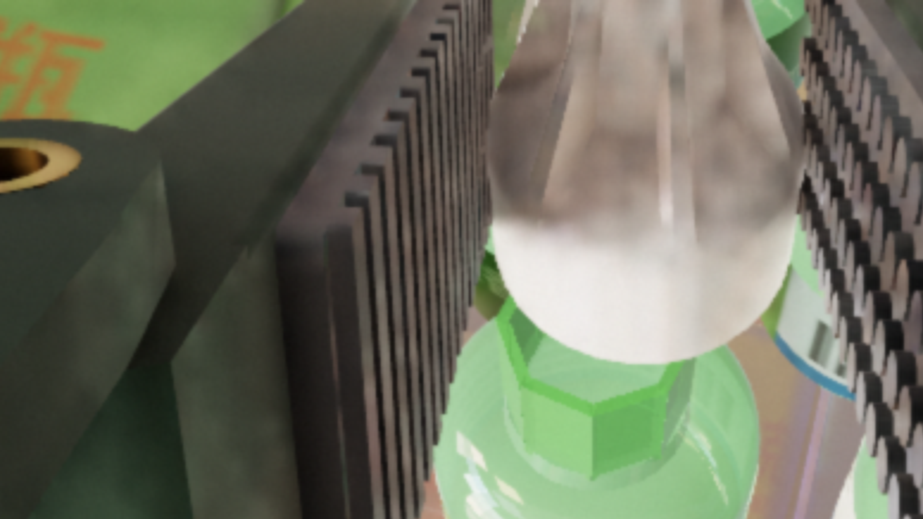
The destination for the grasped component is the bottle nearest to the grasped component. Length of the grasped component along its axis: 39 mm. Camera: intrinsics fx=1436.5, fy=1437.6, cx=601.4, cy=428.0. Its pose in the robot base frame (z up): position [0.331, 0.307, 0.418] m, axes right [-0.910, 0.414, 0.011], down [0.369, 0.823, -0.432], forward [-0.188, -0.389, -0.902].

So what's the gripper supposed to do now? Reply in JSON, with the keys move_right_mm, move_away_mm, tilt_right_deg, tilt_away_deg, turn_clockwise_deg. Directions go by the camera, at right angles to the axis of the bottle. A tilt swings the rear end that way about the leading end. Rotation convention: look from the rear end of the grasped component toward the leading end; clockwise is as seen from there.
{"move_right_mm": -4.0, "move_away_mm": 2.8, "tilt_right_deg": 1, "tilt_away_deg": 2, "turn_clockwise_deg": 0}
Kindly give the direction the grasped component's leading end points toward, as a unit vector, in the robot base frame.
[-0.03, -0.02, -1.00]
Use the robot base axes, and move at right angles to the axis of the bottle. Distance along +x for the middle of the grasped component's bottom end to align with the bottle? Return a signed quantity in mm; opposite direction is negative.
2.3
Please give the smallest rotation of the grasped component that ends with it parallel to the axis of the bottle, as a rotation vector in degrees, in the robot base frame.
[1, -2, 0]
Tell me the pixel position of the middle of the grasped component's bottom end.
[642, 232]
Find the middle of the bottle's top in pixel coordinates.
[598, 324]
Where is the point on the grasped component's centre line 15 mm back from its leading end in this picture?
[646, 133]
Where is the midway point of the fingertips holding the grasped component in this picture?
[645, 84]
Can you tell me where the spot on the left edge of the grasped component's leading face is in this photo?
[493, 227]
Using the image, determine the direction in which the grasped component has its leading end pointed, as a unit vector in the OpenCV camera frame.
[0.01, 0.41, 0.91]
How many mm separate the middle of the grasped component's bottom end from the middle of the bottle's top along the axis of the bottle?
22.2 mm
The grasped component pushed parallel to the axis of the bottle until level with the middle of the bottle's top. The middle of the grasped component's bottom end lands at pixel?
[634, 350]
